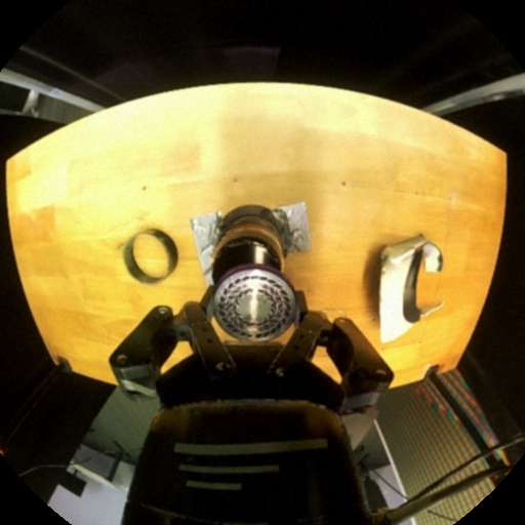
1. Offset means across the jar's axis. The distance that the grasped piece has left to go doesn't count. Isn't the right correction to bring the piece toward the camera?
Yes

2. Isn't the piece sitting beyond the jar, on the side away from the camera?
Yes

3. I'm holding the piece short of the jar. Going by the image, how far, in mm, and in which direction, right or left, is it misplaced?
9 mm, right

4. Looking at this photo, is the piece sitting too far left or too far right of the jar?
It's sitting too far right.

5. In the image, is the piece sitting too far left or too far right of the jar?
Right
